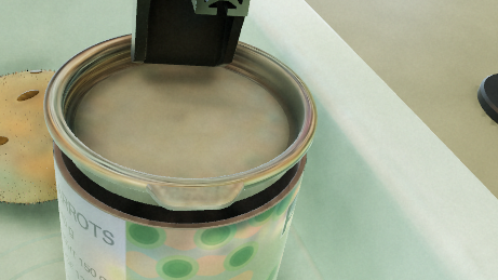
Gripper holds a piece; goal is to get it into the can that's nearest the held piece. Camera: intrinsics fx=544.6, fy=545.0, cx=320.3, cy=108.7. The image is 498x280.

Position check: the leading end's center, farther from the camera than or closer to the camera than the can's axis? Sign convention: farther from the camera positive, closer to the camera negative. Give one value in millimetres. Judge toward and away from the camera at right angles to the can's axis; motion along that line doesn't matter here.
1.3

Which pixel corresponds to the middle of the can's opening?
(187, 134)

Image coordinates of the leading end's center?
(187, 124)

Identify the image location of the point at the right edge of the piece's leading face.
(298, 132)

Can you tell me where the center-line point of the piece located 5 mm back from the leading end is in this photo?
(188, 108)

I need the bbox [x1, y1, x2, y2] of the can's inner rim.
[61, 70, 300, 221]

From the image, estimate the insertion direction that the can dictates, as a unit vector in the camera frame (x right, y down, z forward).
[-0.21, 0.79, 0.57]

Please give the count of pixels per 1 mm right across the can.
4.0

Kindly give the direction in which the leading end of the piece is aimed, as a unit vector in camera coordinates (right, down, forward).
[-0.20, 0.79, 0.57]

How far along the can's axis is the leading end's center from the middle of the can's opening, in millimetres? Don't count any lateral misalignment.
2.4 mm

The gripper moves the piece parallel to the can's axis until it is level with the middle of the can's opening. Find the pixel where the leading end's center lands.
(186, 131)

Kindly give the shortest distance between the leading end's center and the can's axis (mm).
1.3 mm
